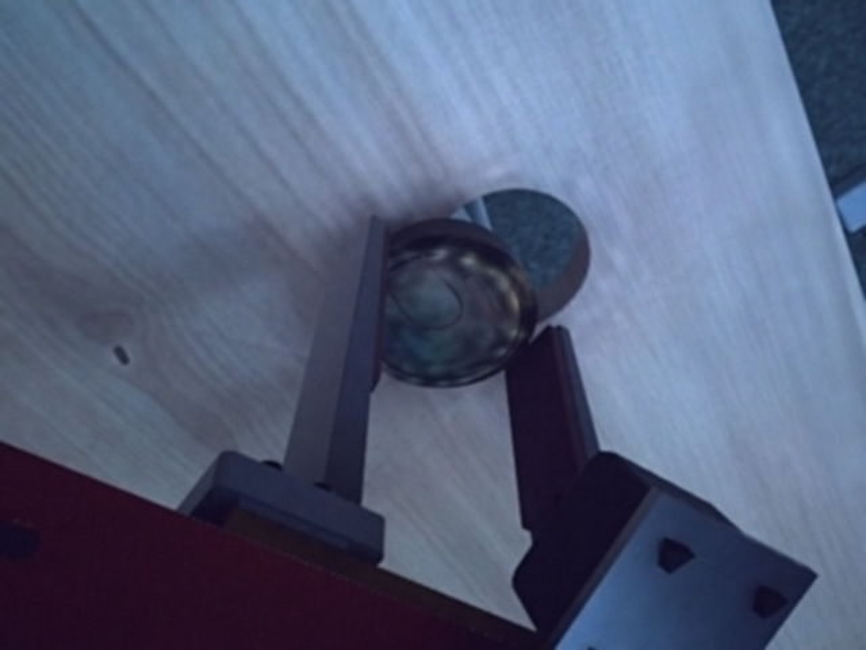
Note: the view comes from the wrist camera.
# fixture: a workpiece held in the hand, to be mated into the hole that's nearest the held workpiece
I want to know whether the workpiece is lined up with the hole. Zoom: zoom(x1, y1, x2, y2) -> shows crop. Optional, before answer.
zoom(140, 40, 670, 570)
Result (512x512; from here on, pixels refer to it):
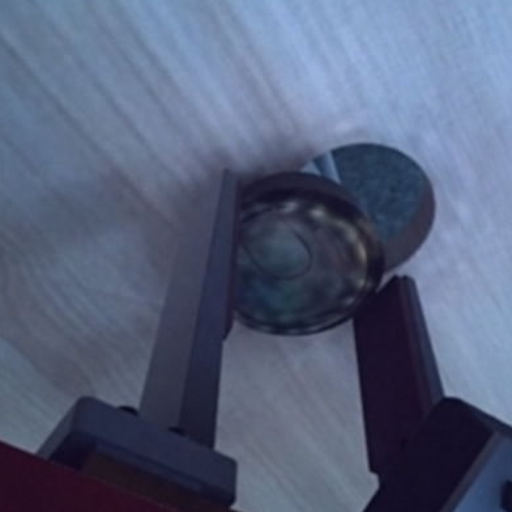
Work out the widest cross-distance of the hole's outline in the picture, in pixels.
158
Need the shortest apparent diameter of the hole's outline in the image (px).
134
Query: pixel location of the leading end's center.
(293, 236)
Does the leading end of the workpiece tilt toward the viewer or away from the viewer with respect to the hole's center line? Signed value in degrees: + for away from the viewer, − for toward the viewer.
-3
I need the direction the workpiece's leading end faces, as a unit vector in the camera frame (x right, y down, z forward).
[-0.01, -0.62, 0.79]
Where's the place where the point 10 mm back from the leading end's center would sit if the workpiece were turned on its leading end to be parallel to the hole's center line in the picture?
(296, 255)
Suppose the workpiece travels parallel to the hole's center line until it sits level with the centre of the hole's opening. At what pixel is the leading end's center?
(291, 225)
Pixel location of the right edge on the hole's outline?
(435, 197)
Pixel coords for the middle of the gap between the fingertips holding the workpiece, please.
(302, 255)
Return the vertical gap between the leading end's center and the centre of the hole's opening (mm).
6.6
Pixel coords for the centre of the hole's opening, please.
(357, 216)
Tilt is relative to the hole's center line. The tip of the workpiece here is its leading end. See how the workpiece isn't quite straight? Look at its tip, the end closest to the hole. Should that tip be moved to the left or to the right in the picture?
Left
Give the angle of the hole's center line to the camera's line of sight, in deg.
31
